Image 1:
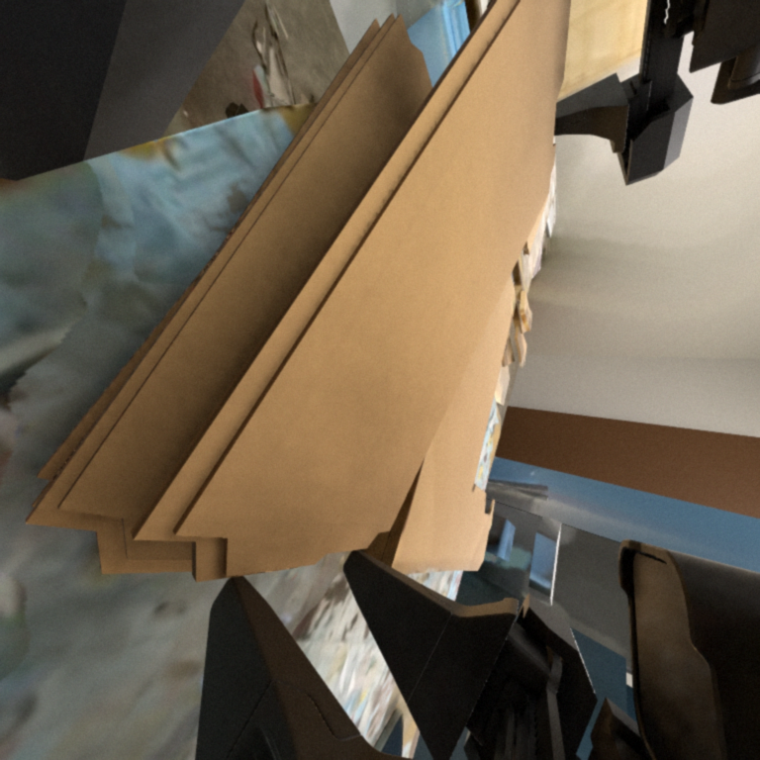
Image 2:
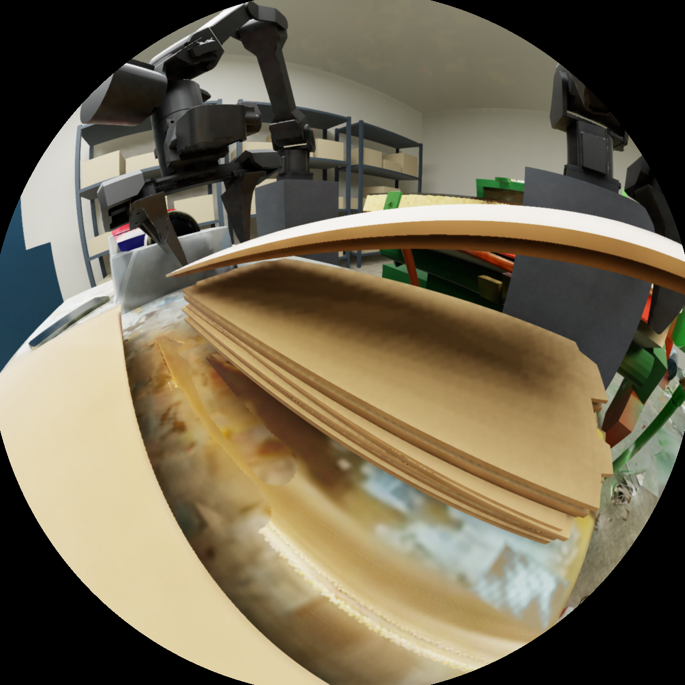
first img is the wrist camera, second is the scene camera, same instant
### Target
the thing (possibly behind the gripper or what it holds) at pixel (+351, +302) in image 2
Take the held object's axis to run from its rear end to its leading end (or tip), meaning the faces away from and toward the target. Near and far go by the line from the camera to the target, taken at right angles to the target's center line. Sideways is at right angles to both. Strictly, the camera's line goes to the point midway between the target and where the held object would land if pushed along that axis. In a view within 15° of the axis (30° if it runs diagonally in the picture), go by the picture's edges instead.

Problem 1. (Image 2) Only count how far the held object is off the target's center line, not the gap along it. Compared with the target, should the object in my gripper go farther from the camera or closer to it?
It should go farther from the camera.
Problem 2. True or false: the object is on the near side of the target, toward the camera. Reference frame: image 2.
True
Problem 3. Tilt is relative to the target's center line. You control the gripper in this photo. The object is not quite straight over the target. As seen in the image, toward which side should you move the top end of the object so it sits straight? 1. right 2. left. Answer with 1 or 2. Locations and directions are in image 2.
1
